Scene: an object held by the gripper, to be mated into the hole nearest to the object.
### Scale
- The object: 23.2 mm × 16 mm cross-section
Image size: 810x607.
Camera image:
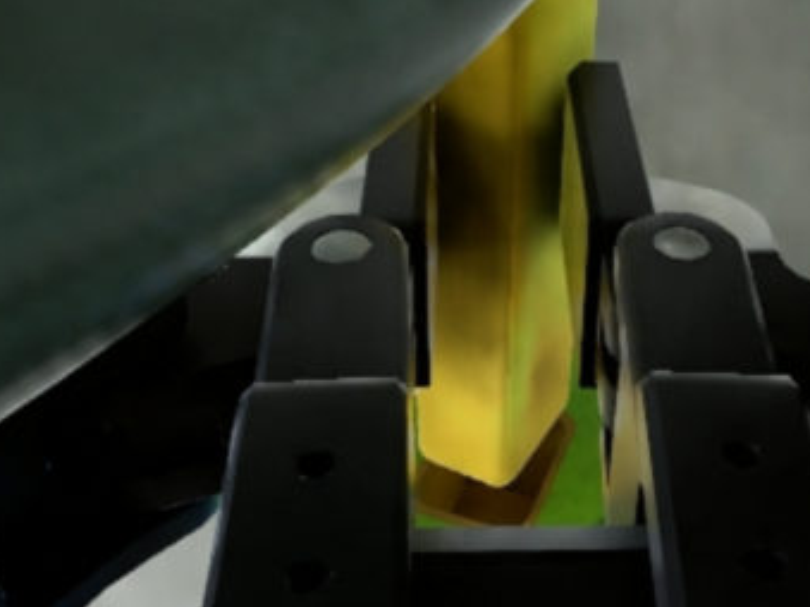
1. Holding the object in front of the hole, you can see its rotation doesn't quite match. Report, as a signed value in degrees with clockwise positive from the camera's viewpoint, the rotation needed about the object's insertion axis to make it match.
-8 degrees
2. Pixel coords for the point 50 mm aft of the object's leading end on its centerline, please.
(501,140)
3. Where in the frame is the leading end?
(494,432)
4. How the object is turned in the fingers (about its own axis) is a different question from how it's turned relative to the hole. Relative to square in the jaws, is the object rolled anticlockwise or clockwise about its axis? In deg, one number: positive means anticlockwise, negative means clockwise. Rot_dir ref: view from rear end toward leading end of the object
-29
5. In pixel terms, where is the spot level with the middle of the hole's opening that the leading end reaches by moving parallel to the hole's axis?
(493,473)
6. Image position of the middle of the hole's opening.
(492,459)
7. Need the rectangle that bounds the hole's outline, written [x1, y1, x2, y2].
[407, 393, 570, 534]
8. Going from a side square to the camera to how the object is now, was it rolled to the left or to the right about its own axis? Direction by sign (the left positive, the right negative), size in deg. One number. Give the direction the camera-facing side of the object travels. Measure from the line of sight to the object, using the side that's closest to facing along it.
27
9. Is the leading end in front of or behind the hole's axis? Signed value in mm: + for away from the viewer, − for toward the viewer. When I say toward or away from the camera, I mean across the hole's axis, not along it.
-3.0
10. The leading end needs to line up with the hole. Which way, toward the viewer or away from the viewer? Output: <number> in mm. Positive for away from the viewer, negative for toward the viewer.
3.0
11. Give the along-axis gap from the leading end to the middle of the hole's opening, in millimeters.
8.8 mm
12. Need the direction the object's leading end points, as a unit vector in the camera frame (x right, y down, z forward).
[-0.03, 0.83, 0.55]
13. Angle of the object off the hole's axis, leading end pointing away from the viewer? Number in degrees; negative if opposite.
-2
